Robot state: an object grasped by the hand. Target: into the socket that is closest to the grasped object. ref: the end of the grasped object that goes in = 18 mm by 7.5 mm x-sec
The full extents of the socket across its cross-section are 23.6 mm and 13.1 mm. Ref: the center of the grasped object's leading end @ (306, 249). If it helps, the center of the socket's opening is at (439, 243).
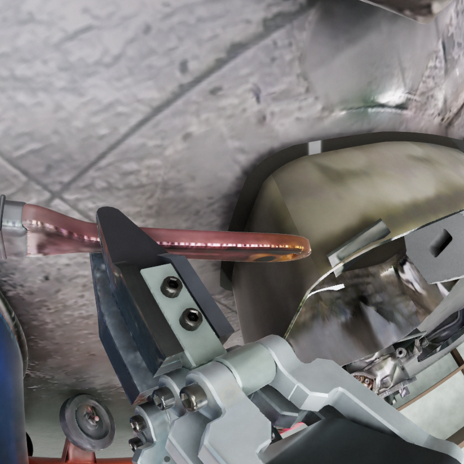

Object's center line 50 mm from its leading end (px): (216, 246)
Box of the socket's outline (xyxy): [426, 227, 453, 258]
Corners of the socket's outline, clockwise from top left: (443, 227), (453, 238), (435, 258), (426, 247)
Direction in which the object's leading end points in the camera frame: [0.89, 0.10, 0.45]
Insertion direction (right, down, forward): [0.89, 0.12, 0.45]
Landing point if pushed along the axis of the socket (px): (439, 255)
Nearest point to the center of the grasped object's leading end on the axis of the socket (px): (307, 228)

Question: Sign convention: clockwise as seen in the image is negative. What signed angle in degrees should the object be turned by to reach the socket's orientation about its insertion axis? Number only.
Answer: 22

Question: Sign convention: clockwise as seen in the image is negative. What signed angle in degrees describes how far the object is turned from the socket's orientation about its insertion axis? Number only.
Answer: -22

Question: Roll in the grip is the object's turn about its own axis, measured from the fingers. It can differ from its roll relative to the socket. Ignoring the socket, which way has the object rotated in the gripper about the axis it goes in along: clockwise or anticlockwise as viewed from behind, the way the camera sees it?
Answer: clockwise

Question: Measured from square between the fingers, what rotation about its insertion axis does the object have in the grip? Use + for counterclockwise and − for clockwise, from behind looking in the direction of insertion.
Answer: -22°

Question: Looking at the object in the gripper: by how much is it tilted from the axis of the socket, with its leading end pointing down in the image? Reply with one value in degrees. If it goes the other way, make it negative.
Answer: -1

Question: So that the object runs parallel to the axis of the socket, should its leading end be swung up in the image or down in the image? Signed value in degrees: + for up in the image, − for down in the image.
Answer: -1

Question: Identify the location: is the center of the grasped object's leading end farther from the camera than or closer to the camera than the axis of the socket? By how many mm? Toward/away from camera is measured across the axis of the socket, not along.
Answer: Closer, 0.4 mm
